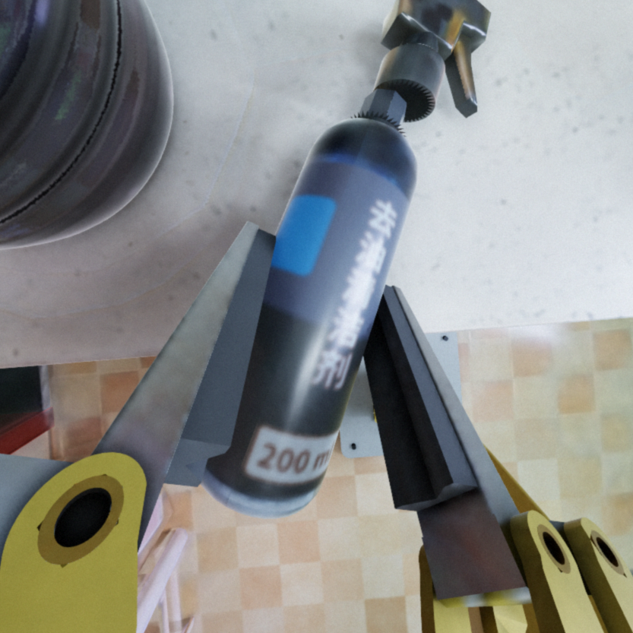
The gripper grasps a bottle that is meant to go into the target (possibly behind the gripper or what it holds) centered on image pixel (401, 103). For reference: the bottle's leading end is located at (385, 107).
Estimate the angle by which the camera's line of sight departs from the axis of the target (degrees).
56 degrees
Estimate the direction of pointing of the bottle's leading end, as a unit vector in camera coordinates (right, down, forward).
[0.35, -0.92, 0.17]
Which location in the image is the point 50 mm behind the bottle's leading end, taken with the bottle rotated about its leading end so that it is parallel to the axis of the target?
(354, 207)
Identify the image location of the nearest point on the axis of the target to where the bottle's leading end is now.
(399, 110)
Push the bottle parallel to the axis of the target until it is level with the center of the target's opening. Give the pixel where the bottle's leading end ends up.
(387, 100)
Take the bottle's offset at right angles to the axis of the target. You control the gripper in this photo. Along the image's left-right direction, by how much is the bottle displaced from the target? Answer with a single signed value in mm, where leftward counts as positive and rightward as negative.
+7 mm
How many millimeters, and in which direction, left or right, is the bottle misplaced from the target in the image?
7 mm, left
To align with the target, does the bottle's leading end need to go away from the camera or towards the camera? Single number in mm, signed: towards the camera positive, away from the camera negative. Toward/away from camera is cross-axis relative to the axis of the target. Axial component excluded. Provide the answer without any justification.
0
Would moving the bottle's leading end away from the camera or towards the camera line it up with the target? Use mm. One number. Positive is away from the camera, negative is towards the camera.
0
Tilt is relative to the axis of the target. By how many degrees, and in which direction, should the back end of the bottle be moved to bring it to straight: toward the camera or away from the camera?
10°, away from the camera
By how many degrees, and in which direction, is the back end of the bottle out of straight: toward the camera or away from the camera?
10°, toward the camera
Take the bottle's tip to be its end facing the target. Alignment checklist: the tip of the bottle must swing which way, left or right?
left
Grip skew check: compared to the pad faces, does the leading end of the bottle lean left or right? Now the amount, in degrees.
0 degrees
